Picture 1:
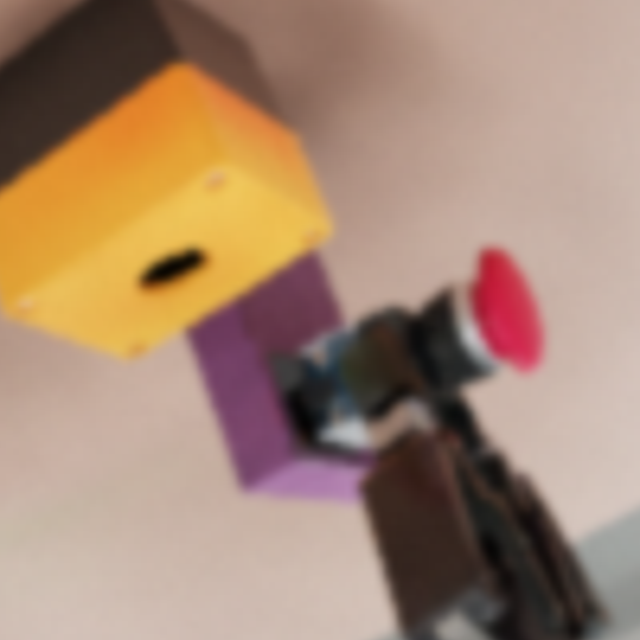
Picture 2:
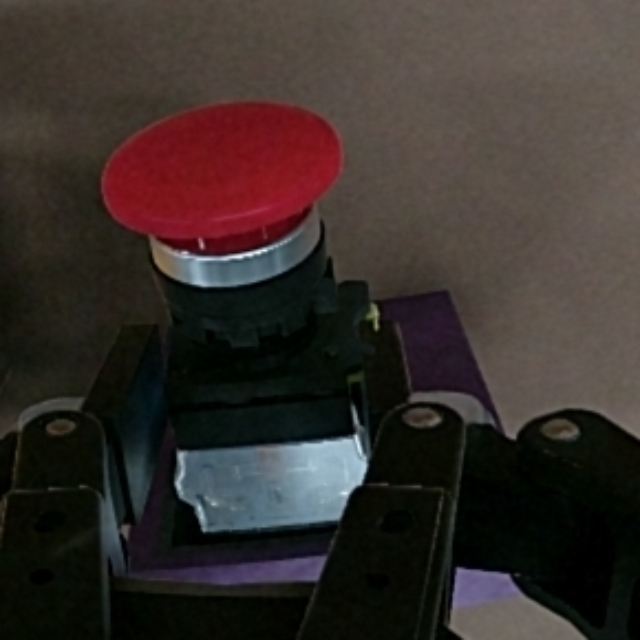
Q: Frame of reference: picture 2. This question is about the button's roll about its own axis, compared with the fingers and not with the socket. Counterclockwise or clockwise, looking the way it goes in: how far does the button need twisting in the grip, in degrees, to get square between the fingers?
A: clockwise, 2.1 degrees
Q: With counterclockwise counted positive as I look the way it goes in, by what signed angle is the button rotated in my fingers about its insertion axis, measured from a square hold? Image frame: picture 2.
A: 2.1°
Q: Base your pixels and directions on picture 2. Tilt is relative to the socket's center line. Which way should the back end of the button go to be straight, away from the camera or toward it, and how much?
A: Away from the camera, 5.8 degrees.
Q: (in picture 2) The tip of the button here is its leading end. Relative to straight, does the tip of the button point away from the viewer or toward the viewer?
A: away
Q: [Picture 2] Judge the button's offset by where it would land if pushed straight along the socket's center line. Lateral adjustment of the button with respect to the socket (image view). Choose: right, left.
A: Left
